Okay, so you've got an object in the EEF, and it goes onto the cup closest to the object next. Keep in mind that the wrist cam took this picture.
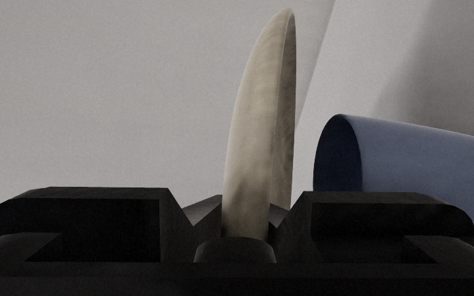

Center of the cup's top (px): (332, 178)
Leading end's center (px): (287, 180)
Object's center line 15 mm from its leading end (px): (263, 178)
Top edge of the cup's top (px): (333, 114)
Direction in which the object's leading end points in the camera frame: [0.97, 0.05, -0.22]
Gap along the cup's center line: 24.8 mm
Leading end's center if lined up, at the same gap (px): (290, 175)
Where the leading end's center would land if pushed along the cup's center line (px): (327, 183)

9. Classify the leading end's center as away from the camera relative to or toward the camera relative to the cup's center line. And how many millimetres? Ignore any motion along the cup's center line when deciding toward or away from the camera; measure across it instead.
8.8 mm away

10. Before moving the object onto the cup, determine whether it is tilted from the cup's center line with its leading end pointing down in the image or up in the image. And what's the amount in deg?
1° down

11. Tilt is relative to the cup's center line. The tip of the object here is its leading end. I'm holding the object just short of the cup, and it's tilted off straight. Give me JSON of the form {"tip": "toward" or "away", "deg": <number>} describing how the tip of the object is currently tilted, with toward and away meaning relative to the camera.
{"tip": "toward", "deg": 14}

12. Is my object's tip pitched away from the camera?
No.
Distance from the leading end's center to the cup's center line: 9.3 mm
